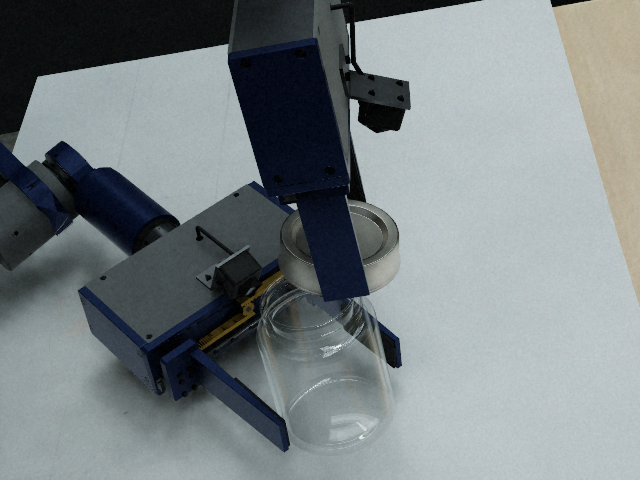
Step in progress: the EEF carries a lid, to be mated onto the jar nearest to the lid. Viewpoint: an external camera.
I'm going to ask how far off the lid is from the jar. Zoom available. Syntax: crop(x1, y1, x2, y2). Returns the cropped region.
crop(210, 80, 510, 380)
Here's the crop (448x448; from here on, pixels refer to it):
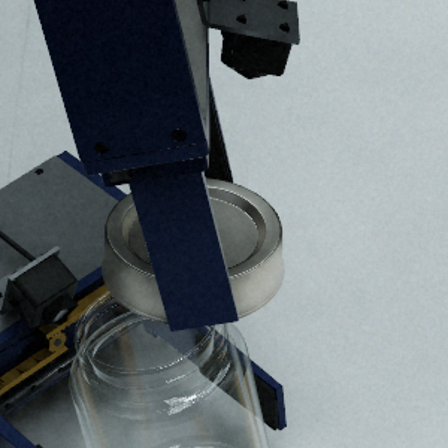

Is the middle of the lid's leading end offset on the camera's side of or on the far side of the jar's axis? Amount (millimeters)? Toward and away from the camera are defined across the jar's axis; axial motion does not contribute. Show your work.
Bottom at (193, 268), jar at (146, 322)
Gap along the axis ≈ 15.7 mm
Pushed straight on, it lands at (200, 298)
Its miss has a component of 10.8 px away from the camera
Scale that way ≈ 1.52 px/mm
Offset = 10.8 / 1.52 = 7.1 mm
Answer: Far side, 7.1 mm

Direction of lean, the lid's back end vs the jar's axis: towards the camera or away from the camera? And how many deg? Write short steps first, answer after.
If it were straight, the lid would be seen about 53° from end-on
It's seen about 51° from end-on
Its back end leans 53 - 51 = 2° towards the camera, so its bottom points away from the camera
Answer: Towards, 2 degrees

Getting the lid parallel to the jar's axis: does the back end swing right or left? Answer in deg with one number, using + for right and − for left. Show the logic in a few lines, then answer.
Bottom at (193, 268)
10 mm back along its center line: (193, 248)
If it were straight, that would be at (188, 249)
The difference has a component of 4.7 px right
At about 2.51 px/mm, that's 4.7 / 2.51 = 1.9 mm
Its back end leans asin(1.9 / 10) = 11° that way, so its bottom points left
Answer: -11

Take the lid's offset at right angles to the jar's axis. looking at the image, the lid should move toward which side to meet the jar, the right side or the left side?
the left side

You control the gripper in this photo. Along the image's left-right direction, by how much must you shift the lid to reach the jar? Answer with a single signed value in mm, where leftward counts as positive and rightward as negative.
+23.2 mm

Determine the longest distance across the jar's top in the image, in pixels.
150 px

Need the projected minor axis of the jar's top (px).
92 px

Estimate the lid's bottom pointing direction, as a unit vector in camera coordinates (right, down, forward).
[0.00, 0.79, 0.61]
